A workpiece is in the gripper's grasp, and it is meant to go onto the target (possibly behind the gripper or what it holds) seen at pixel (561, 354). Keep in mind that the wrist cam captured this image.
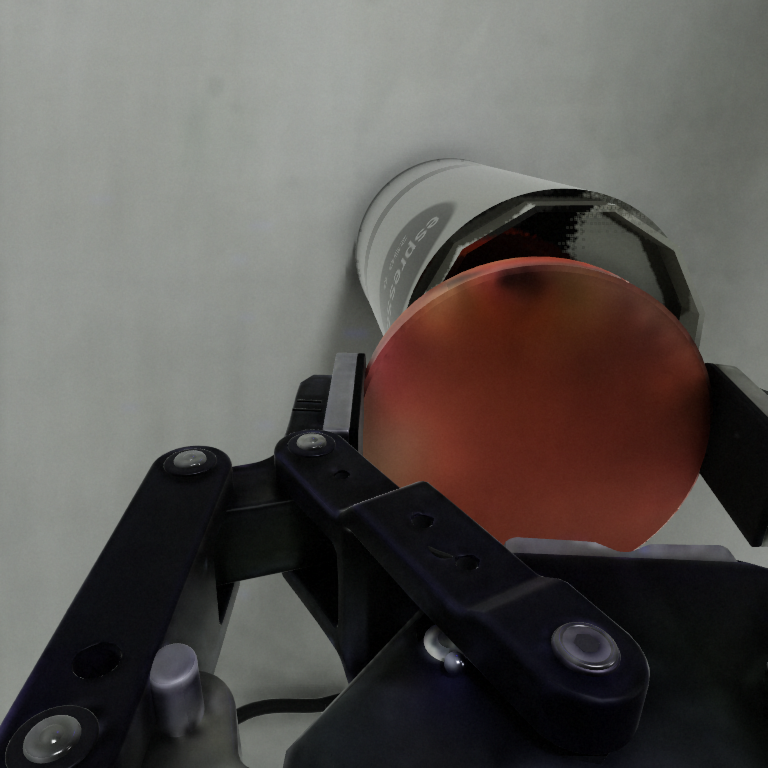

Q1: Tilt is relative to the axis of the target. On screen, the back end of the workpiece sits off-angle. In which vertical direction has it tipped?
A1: Down
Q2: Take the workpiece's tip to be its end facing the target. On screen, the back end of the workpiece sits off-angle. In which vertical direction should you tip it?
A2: Up
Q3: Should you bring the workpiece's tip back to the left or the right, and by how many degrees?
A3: The left, 7°
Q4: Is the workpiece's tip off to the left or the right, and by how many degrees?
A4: The right, 7°
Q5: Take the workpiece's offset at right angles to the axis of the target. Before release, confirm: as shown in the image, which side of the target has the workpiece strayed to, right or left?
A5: Left
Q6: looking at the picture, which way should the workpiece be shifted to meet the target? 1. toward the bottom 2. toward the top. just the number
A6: 2
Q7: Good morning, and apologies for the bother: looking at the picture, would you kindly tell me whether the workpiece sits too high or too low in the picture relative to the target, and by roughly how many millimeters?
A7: Too low, by 13 mm
